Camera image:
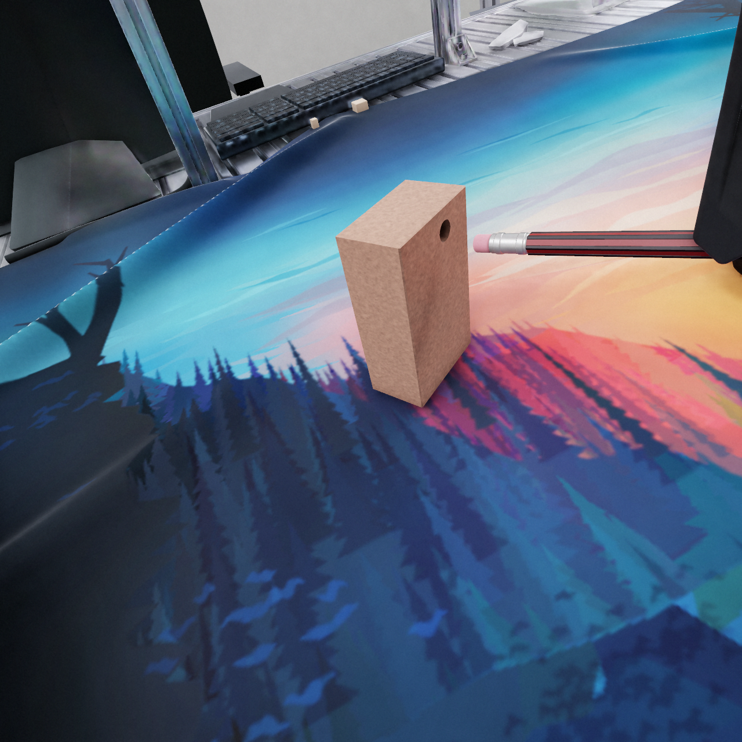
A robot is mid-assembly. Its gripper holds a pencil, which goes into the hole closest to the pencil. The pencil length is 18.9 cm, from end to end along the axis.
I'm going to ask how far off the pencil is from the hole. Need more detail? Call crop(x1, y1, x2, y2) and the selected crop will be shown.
crop(390, 190, 560, 360)
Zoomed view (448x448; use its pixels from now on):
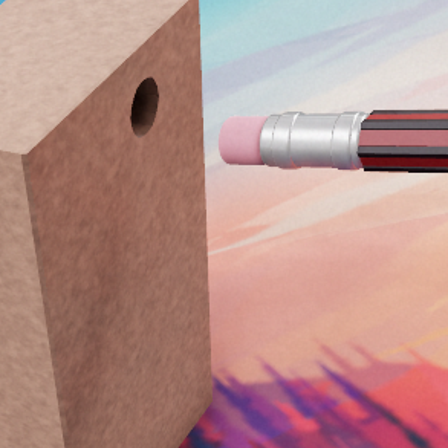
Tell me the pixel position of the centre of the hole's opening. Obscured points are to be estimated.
[144, 107]
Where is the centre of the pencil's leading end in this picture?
[227, 140]
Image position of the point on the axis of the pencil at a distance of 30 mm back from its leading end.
[425, 141]
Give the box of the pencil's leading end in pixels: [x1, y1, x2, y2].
[216, 116, 238, 164]
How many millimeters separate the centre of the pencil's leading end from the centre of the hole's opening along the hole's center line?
15.4 mm
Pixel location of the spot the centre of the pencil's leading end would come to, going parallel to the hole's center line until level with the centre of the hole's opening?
[137, 125]
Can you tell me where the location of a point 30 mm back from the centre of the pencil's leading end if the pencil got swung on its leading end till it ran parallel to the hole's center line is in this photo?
[424, 172]
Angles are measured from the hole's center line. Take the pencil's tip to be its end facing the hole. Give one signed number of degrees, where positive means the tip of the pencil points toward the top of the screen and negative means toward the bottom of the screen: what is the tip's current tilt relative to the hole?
-8
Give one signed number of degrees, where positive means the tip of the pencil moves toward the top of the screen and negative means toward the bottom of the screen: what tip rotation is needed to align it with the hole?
8
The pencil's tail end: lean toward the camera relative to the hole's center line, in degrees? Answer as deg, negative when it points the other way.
+5
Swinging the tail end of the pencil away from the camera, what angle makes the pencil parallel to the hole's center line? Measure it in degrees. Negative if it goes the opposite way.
+5
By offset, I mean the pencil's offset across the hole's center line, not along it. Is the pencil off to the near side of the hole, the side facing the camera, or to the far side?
near
